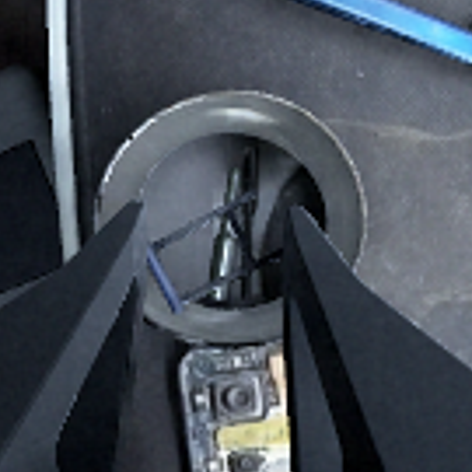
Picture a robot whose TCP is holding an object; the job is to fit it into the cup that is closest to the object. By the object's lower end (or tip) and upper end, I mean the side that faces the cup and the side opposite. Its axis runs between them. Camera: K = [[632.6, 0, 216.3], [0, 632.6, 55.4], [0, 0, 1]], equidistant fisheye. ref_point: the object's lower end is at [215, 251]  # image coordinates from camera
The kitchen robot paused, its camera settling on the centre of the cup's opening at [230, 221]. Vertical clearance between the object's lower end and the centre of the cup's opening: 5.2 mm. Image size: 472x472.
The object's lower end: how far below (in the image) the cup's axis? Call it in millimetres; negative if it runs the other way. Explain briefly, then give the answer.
Lower end at [215, 251], cup at [230, 221]
Gap along the axis ≈ 5.2 mm
Pushed straight in, it lands at [215, 250]
Its miss has a component of 29.7 px toward the bottom of the picture
Scale that way ≈ 4.75 px/mm
Offset = 29.7 / 4.75 = 6.3 mm
Answer: 6.3

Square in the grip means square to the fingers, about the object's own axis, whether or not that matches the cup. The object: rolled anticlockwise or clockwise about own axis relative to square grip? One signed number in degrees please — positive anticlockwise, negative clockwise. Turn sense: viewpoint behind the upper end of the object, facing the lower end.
30

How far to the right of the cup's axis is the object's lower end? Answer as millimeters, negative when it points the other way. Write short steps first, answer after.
Lower end at [215, 251], cup at [230, 221]
Gap along the axis ≈ 5.2 mm
Pushed straight in, it lands at [215, 250]
Its miss has a component of 14.1 px to the left
Scale that way ≈ 4.82 px/mm
Offset = 14.1 / 4.82 = 2.9 mm
Answer: -2.9

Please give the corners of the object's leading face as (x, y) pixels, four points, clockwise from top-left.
[139, 246], [253, 188], [292, 255], [174, 316]

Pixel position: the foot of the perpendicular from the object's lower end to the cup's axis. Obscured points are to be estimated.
[230, 220]

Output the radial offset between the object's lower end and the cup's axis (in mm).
6.9
